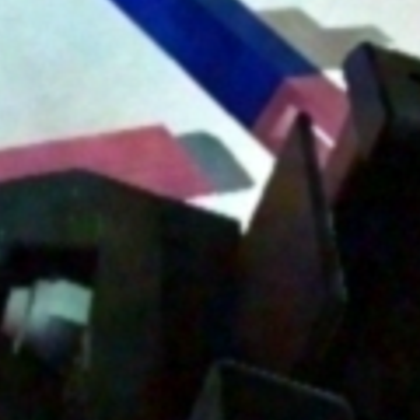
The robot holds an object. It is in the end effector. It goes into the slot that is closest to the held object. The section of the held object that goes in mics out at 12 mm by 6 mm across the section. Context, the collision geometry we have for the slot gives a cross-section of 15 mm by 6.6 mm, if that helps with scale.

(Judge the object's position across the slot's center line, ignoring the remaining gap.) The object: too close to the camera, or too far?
Too far

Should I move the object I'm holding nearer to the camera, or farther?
I should move it nearer.

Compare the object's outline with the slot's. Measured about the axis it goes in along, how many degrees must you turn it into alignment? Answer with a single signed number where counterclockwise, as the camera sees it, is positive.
+6 degrees

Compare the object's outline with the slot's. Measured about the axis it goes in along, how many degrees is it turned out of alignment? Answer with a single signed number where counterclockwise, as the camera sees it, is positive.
-6 degrees

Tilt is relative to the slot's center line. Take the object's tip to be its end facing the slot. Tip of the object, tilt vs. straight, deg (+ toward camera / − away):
3°

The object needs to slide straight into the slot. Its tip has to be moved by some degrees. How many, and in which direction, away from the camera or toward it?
3 degrees, away from the camera.

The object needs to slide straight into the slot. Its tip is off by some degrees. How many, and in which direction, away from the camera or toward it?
3 degrees, toward the camera.
